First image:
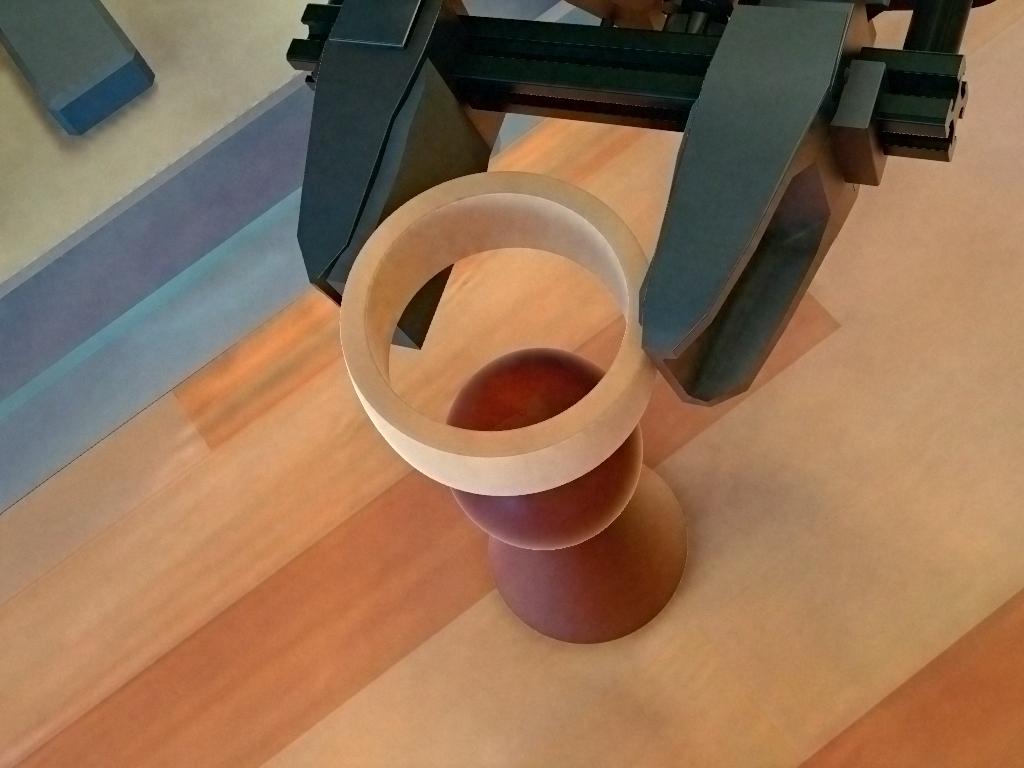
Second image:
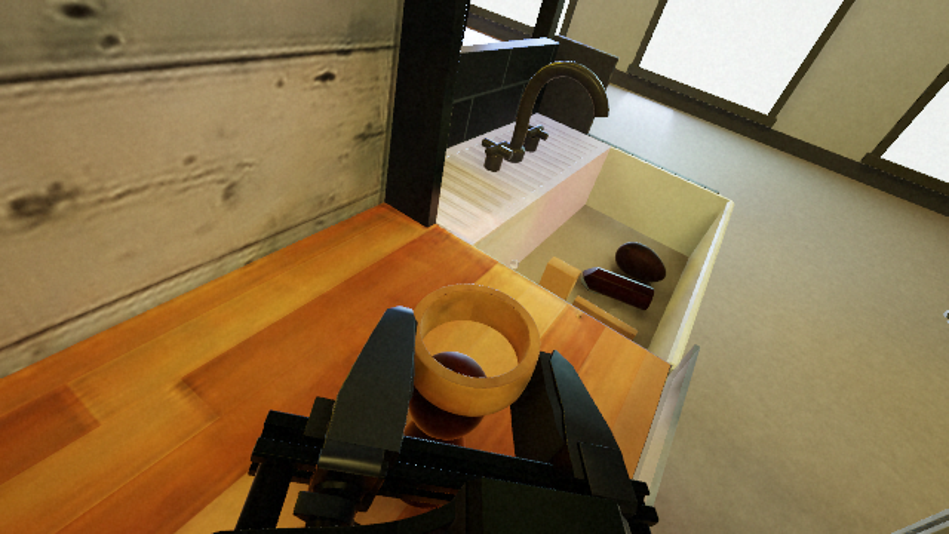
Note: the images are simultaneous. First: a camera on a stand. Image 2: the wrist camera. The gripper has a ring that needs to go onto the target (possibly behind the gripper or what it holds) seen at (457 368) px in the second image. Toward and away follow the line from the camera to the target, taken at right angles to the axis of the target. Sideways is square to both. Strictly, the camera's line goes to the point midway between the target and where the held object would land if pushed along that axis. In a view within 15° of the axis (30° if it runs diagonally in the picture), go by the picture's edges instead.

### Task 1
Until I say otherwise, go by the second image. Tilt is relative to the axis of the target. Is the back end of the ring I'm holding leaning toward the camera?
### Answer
Yes.

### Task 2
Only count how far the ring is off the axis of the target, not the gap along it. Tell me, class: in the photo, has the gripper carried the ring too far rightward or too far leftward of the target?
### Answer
It has carried it too far rightward.

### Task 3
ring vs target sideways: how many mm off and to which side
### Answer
2.7 mm, right

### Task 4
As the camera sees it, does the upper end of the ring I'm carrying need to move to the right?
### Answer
Yes

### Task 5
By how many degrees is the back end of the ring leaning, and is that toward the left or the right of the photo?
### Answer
3°, toward the left.

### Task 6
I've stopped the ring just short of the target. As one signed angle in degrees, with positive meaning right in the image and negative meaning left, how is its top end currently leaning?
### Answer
-3°

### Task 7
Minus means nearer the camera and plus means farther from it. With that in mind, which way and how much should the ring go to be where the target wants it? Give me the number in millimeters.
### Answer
+3.3 mm

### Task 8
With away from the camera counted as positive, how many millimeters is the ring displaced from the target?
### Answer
-3.3 mm

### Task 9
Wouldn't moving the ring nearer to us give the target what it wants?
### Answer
No
